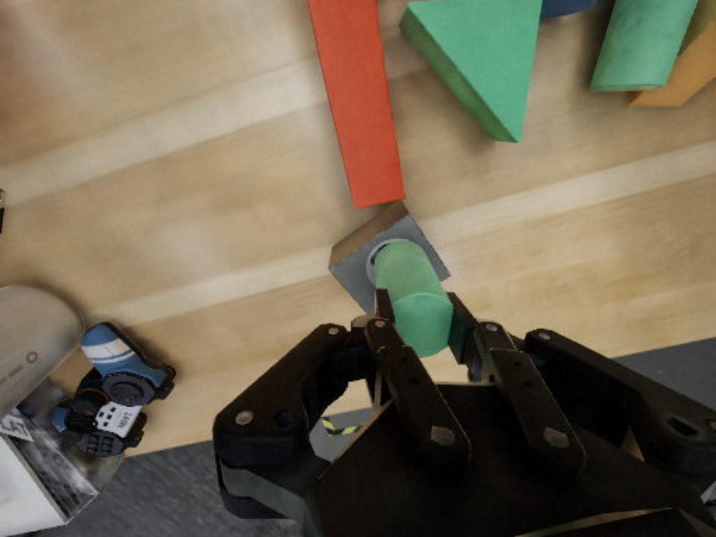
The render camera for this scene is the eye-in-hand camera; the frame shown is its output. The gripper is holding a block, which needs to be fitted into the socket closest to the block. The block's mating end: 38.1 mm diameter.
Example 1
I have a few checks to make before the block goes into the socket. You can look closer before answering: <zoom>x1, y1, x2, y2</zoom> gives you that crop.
<zoom>330, 190, 490, 350</zoom>
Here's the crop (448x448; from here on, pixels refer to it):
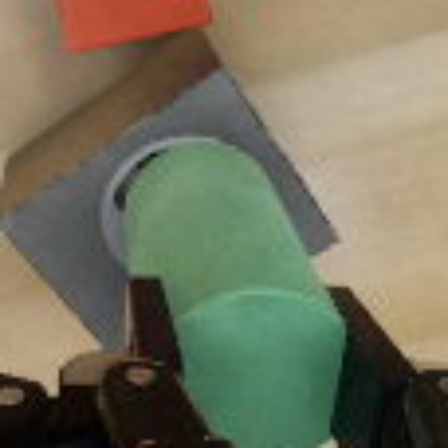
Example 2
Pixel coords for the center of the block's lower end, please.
(198, 210)
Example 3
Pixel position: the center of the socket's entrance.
(185, 215)
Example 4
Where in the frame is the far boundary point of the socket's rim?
(203, 277)
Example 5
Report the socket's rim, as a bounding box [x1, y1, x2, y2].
[110, 144, 260, 280]
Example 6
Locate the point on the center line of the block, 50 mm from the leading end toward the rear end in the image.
(229, 314)
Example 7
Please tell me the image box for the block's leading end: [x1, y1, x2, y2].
[124, 140, 273, 276]
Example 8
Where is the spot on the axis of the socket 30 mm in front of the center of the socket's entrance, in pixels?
(200, 271)
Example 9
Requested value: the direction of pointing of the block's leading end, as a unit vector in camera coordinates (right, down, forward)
[0.00, -0.43, 0.90]
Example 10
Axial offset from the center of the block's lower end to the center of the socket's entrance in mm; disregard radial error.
3.5 mm
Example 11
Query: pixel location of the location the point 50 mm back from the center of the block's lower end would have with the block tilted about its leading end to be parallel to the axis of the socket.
(231, 315)
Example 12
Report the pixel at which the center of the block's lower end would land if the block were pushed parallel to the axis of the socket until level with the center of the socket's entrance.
(196, 205)
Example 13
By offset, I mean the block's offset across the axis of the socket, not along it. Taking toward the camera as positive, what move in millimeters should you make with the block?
-1.9 mm
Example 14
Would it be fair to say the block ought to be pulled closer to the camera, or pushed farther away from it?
pushed
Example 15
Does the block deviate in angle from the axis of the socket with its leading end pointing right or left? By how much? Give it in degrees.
0°
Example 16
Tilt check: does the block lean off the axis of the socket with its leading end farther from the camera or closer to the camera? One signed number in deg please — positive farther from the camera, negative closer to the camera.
0
